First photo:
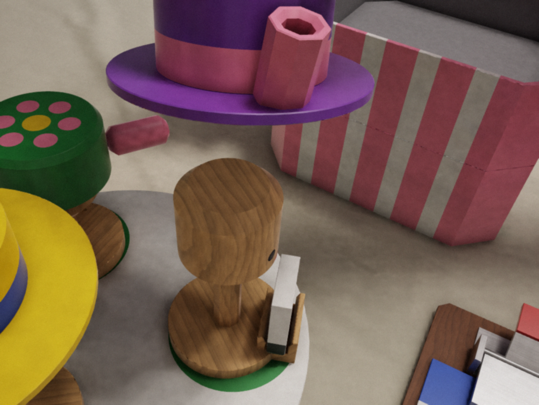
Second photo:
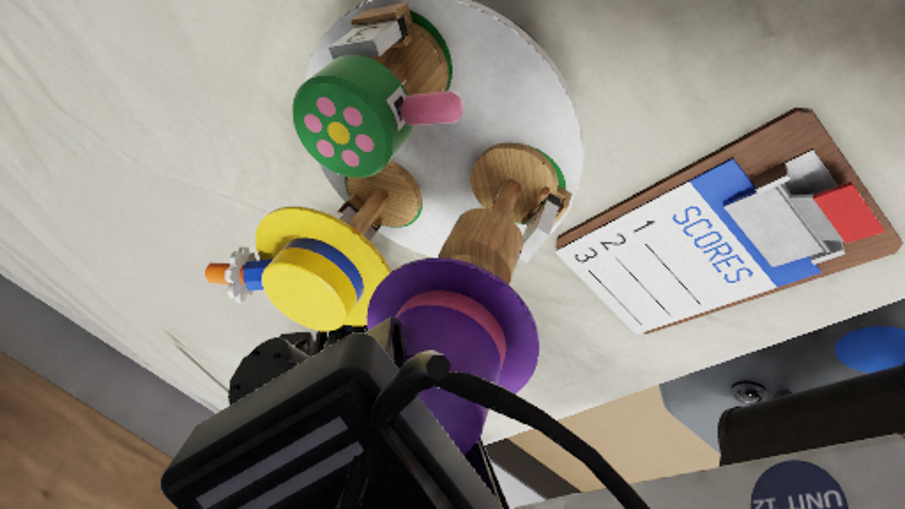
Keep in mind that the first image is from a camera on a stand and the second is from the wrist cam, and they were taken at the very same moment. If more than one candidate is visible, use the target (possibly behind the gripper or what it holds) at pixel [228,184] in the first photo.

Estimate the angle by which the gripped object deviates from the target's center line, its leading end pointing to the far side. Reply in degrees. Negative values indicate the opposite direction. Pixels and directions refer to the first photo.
-14.5
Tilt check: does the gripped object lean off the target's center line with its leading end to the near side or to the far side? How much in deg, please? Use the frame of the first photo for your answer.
14.5° to the near side
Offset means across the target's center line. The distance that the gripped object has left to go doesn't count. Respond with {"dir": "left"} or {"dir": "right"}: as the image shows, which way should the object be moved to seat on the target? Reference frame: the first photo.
{"dir": "left"}
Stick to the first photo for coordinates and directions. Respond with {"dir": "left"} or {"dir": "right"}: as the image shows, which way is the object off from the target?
{"dir": "right"}
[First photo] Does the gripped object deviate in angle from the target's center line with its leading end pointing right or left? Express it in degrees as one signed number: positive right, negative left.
-0.4
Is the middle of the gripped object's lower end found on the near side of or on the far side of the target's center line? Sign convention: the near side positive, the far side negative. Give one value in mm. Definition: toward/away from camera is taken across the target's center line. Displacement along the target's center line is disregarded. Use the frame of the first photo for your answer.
-3.3
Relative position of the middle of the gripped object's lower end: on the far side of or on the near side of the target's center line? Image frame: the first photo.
far side
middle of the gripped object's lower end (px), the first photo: (242, 77)
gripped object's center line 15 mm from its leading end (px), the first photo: (244, 24)
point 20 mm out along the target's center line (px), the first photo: (229, 136)
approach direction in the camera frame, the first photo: [-0.06, 0.72, 0.69]
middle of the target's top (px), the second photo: (470, 276)
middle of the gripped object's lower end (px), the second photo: (450, 335)
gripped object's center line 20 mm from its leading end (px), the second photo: (437, 365)
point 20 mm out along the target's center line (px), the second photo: (456, 305)
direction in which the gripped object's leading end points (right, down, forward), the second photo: [0.27, -0.46, 0.85]
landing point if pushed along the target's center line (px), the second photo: (478, 274)
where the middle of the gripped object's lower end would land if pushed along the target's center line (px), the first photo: (239, 178)
